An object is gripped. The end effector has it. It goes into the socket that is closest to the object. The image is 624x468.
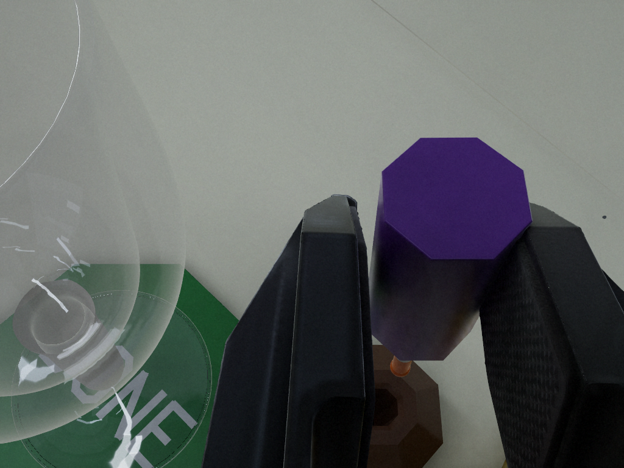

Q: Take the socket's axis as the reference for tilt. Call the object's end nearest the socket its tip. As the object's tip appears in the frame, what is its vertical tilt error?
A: Tip tilted down
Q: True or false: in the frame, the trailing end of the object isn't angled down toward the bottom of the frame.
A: True
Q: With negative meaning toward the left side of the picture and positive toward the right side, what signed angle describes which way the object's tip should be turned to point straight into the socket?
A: -8°
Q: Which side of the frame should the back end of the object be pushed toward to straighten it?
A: Right
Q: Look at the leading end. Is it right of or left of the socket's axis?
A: Left
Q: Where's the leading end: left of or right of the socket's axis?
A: Left
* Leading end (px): (399, 369)
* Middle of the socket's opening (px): (380, 406)
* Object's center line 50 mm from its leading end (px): (428, 280)
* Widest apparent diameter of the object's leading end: 19 px
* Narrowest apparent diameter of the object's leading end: 18 px
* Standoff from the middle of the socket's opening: 49.2 mm
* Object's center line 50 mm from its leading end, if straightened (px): (471, 300)
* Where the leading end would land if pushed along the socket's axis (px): (361, 405)
